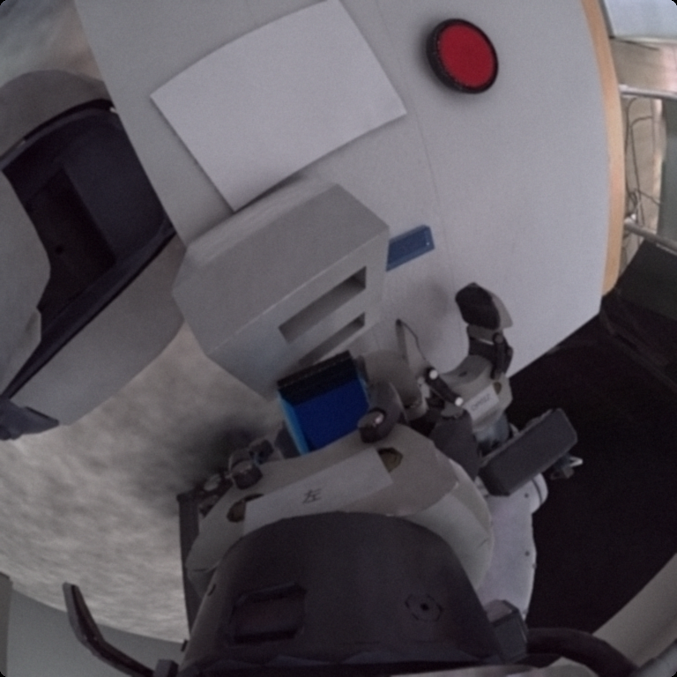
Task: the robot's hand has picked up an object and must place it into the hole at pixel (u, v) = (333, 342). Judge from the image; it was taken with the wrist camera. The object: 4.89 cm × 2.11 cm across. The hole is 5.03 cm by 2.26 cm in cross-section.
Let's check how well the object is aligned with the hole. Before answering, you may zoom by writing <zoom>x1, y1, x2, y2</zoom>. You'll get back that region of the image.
<zoom>180, 290, 390, 500</zoom>
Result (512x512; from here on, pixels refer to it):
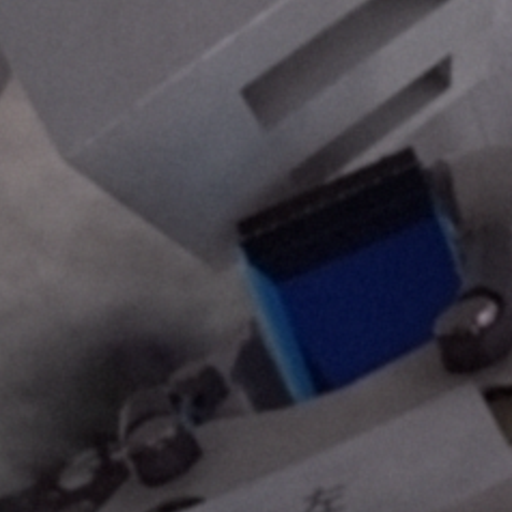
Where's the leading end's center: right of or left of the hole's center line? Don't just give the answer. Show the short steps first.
Leading end at (331, 196), hole at (375, 127)
Gap along the axis ≈ 7.9 mm
Pushed straight in, it lands at (313, 172)
Its miss has a component of 76.6 px left
Scale that way ≈ 3.96 px/mm
Offset = 76.6 / 3.96 = 19.3 mm
Answer: left
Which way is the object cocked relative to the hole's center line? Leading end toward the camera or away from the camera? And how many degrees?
13° away
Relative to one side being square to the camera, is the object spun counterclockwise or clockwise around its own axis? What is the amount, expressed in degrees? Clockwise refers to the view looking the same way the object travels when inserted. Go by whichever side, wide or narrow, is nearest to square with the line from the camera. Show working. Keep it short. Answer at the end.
Across its leading end, its midline runs from (247, 232) to (417, 158)
Square to the camera, that would run from (243, 228) to (419, 163)
So it's rolled about 7° counterclockwise
Answer: 7° counterclockwise
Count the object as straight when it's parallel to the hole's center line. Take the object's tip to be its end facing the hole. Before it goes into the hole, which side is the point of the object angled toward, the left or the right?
It's angled toward the right.
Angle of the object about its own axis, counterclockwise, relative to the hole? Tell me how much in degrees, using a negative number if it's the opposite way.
4
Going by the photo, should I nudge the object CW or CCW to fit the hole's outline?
Nudge it 4° CW.
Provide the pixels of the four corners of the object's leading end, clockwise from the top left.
(234, 219), (410, 141), (424, 173), (260, 244)
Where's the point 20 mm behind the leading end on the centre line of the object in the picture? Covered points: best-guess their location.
(358, 266)
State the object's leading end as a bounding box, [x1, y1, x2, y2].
[234, 141, 424, 244]
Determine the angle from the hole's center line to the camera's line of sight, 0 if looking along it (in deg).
71
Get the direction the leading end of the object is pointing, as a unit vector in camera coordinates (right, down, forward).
[-0.34, -0.78, 0.52]
